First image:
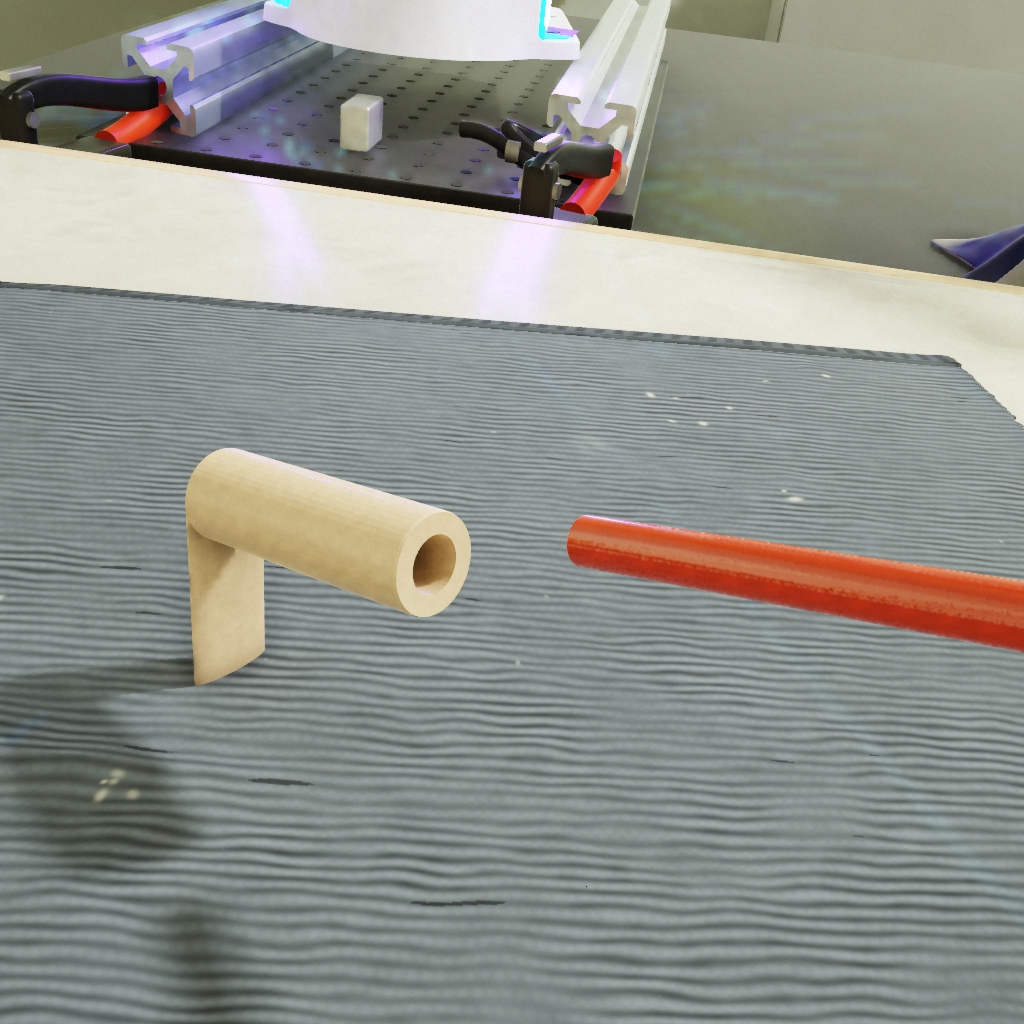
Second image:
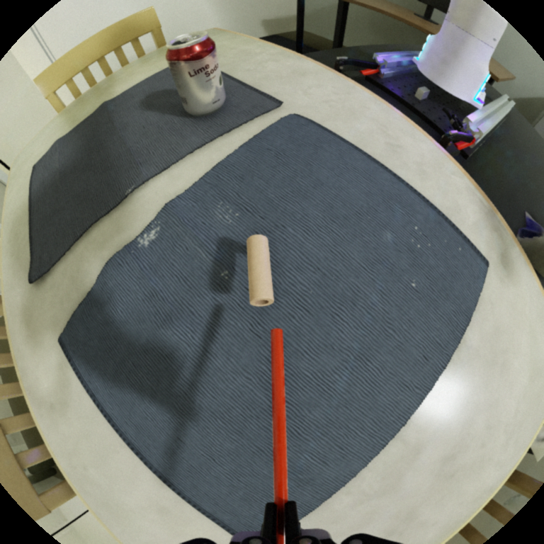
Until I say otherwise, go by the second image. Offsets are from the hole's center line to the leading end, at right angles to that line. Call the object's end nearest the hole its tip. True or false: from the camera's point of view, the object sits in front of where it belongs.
True

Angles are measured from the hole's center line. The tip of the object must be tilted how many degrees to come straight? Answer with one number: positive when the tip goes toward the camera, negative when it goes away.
+8°

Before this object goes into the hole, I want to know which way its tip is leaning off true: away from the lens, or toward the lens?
Away from the lens

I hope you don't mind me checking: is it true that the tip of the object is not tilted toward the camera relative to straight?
Yes

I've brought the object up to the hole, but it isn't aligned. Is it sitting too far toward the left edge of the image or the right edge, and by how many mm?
The right edge, 7.9 mm

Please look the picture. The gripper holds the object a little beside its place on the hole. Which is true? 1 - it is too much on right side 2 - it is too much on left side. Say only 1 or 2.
1

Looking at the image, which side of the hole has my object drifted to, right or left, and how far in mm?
Right, 7.9 mm

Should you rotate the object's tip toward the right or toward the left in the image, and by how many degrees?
Toward the left, 4°

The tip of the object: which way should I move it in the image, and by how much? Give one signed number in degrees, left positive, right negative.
4°
